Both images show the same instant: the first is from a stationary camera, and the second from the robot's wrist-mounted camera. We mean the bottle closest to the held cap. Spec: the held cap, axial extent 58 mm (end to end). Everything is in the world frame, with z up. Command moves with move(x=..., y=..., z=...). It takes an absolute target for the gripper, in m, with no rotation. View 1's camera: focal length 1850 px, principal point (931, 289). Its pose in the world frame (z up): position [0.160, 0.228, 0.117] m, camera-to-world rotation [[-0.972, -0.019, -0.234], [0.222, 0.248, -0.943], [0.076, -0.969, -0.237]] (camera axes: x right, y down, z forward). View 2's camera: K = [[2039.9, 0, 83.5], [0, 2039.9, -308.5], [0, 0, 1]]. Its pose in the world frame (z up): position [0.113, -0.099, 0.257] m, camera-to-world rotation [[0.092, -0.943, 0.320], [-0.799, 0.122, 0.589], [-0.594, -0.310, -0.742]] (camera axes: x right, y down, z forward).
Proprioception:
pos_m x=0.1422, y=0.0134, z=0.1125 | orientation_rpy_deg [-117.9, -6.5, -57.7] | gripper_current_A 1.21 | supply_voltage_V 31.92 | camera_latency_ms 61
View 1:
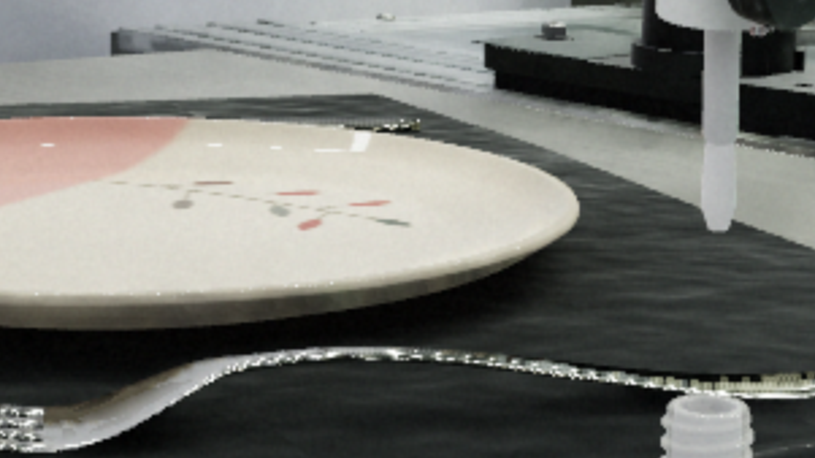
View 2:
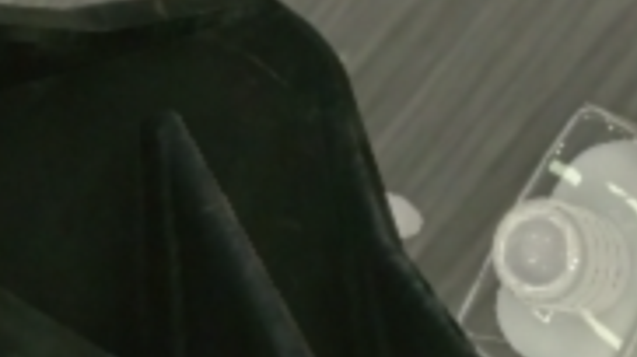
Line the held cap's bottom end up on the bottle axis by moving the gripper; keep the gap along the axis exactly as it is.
move(x=0.1420, y=0.0113, z=0.1125)
